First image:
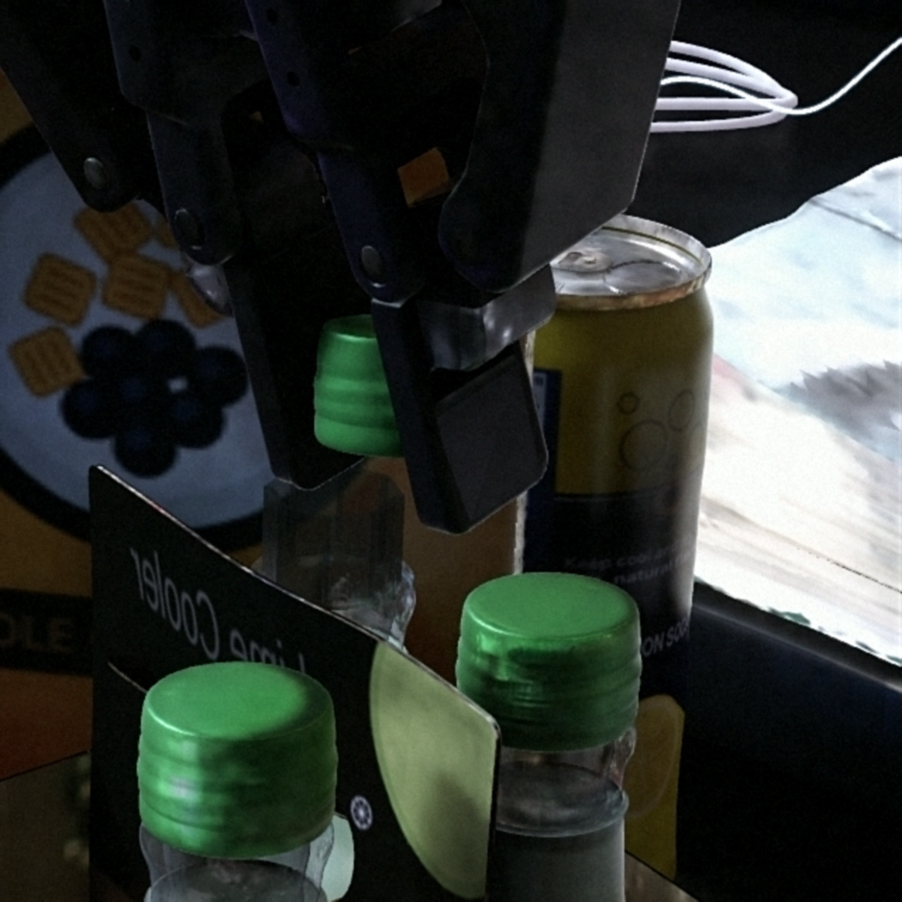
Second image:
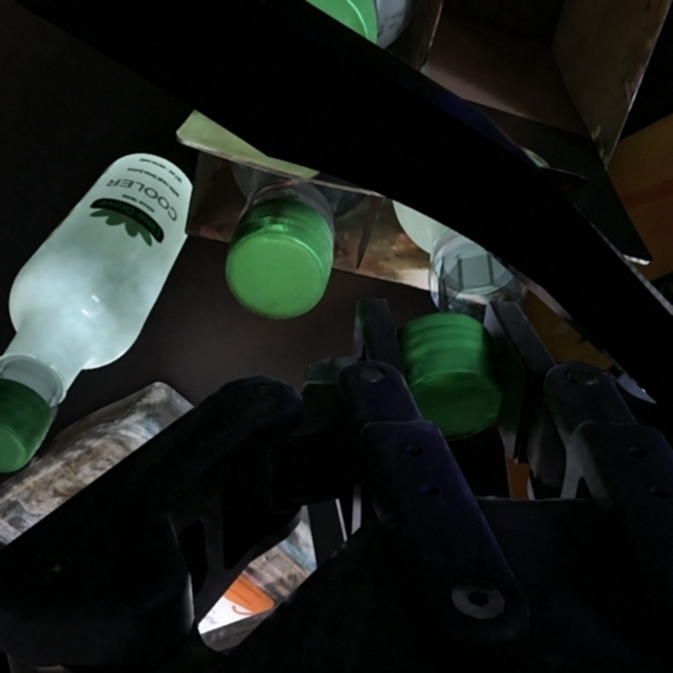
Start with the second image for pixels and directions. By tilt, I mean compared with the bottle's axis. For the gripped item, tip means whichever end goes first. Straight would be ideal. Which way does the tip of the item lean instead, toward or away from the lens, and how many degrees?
Toward the lens, 9.5°
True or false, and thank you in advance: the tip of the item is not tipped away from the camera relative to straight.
True
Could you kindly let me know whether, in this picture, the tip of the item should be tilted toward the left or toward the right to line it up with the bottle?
The tip should be tilted toward the right.
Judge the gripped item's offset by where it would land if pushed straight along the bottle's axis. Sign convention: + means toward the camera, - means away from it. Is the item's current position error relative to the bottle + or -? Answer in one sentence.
The error is -.
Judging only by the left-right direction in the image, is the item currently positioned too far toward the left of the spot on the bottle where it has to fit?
Yes
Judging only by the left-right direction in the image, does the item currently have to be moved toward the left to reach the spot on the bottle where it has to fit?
No
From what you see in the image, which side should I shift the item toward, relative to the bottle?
The right
